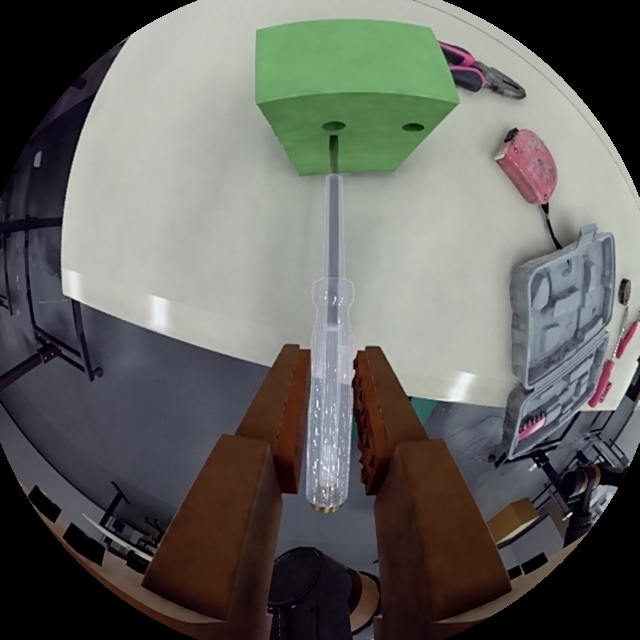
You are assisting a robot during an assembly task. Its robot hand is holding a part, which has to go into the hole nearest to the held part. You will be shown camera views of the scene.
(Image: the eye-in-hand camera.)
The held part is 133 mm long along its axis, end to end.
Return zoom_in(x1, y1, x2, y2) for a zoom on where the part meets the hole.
zoom_in(280, 100, 380, 200)
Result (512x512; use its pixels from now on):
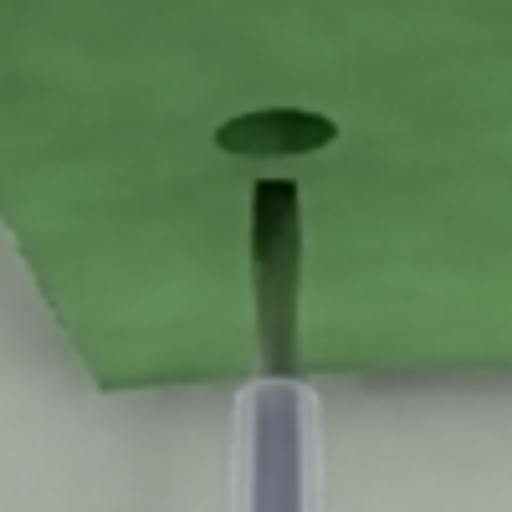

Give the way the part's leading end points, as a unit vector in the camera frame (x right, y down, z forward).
[0.02, -1.00, 0.07]

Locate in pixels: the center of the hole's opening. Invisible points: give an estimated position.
(275, 134)

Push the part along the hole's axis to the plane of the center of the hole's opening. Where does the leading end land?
(273, 163)

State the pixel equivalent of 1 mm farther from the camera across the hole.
5.9

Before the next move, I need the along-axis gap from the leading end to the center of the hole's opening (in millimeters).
1.7 mm

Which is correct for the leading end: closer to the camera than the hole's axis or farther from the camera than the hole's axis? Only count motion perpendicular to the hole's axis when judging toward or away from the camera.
farther

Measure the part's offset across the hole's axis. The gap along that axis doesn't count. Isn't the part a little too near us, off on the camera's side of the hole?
No

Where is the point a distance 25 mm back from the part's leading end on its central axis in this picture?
(276, 422)

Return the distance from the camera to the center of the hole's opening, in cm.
9.7 cm

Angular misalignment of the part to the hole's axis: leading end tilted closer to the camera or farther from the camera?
farther

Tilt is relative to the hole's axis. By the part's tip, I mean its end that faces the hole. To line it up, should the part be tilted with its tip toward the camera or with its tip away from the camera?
Tilt it 23° with its tip toward the camera.

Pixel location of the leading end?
(275, 181)

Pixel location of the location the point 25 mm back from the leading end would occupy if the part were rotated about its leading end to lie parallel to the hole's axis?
(306, 478)
